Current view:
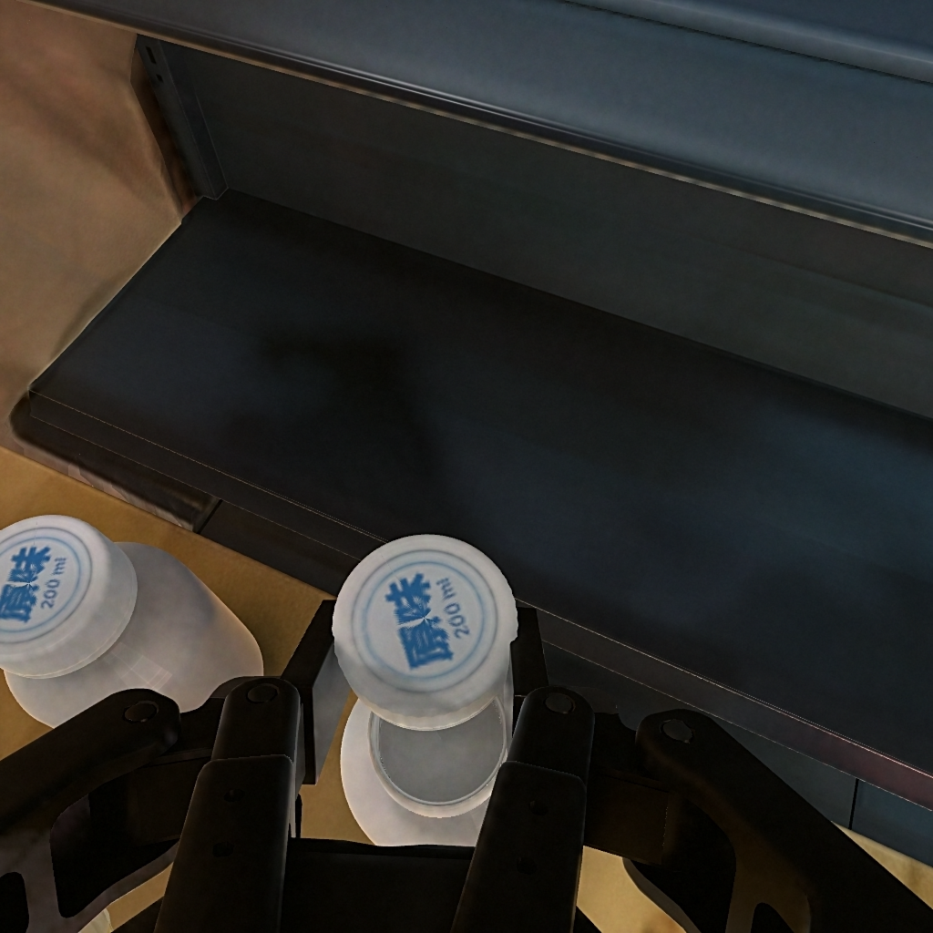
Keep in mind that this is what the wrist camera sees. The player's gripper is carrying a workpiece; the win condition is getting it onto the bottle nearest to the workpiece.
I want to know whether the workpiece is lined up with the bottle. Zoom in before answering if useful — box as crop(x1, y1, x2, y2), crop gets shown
crop(200, 440, 650, 890)
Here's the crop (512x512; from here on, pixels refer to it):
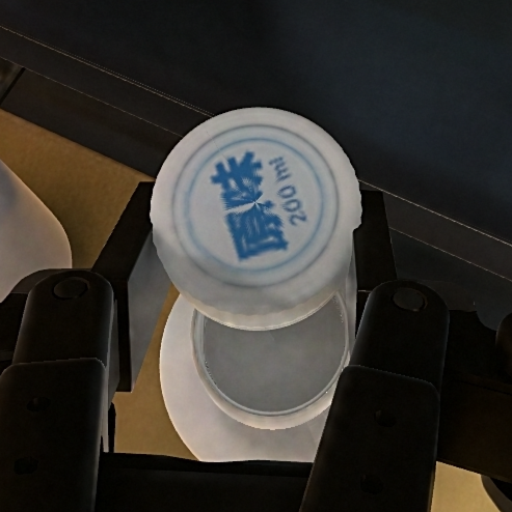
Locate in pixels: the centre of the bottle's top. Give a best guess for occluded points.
[272, 329]
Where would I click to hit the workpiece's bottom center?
[260, 226]
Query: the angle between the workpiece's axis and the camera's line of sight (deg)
15
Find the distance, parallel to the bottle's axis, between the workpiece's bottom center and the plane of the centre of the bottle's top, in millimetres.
Hard to tell when looking along the axis: about 5 to 23 mm. A side view would help.
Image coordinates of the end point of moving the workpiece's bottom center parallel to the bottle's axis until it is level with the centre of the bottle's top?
[262, 239]
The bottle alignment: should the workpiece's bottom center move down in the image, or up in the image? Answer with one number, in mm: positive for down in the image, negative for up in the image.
+18.2
